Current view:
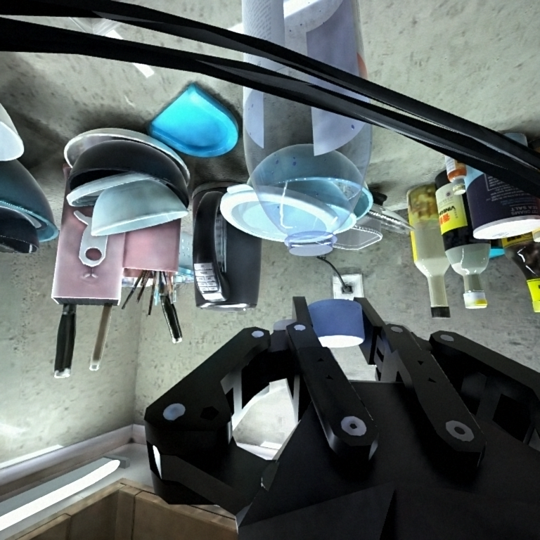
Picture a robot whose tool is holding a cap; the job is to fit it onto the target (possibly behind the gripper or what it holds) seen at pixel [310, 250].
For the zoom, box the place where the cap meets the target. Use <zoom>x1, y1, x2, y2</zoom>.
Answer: <zoom>250, 220, 410, 380</zoom>
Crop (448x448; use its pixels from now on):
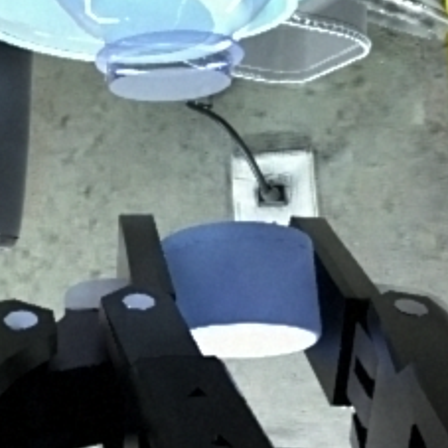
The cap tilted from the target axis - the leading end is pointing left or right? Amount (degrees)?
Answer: Left, 0.7 deg
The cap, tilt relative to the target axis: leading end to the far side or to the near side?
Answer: Far side
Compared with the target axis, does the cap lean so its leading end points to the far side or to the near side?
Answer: Far side
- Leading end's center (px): (232, 247)
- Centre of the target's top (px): (169, 85)
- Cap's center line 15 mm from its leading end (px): (238, 323)
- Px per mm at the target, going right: 4.9
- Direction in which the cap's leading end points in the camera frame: [0.02, -0.89, 0.45]
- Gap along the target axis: 33.5 mm
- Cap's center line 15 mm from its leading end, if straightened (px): (237, 325)
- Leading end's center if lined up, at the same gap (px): (176, 248)
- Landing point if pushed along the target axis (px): (222, 84)
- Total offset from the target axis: 10.9 mm
